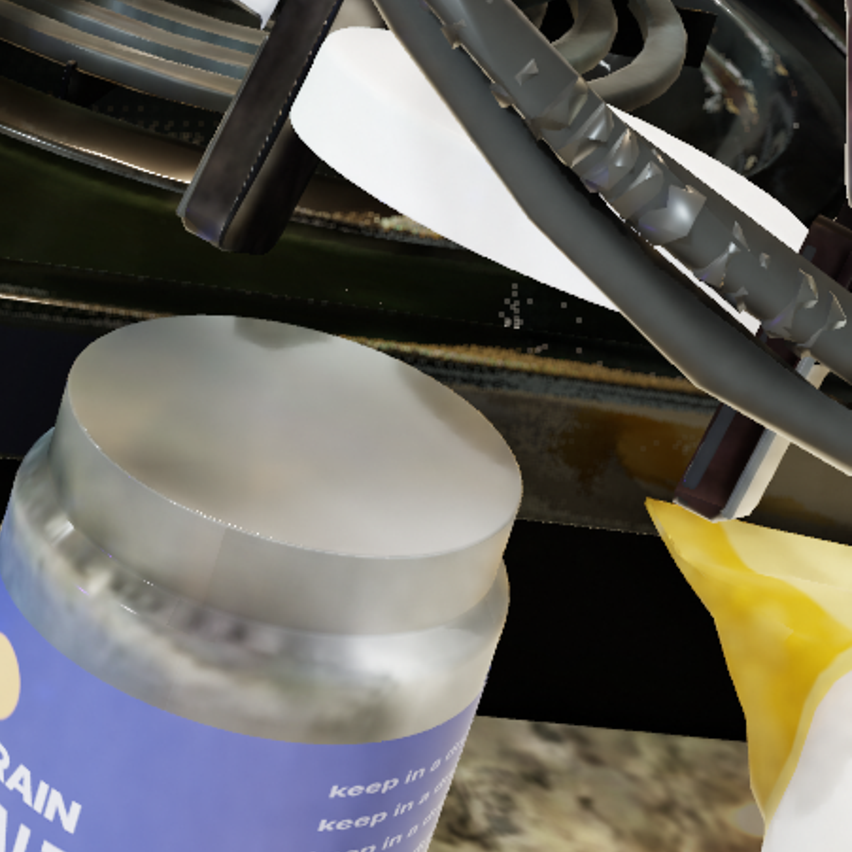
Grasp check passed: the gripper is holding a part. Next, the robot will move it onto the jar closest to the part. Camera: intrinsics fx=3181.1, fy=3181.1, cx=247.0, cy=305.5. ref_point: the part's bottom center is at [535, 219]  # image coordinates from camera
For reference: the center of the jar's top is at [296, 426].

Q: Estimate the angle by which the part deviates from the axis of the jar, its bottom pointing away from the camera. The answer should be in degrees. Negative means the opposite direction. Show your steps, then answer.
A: If it were straight, the part would be seen about 68° from end-on
It's seen about 79° from end-on
Its upper end leans 79 - 68 = 11° away from the camera, so its bottom points towards the camera
Final answer: -11
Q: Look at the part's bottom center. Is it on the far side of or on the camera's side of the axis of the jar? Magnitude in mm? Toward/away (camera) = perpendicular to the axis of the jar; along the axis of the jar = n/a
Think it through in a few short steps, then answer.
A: Bottom at [535, 219], jar at [296, 426]
Gap along the axis ≈ 30.9 mm
Pushed straight on, it lands at [466, 436]
Its miss has a component of 39.4 px away from the camera
Scale that way ≈ 3.54 px/mm
Offset = 39.4 / 3.54 = 11.1 mm
Final answer: 11.1 mm to the far side
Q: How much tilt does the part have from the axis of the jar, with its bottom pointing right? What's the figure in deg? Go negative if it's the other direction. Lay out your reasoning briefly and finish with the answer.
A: Bottom at [535, 219]
10 mm back along its center line: [568, 144]
If it were straight, that would be at [559, 145]
The difference has a component of 9.6 px right
At about 8.32 px/mm, that's 9.6 / 8.32 = 1.2 mm
Its upper end leans asin(1.2 / 10) = 7° that way, so its bottom points left
Final answer: -7
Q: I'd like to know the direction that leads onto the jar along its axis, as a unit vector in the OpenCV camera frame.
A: [-0.24, 0.88, 0.42]
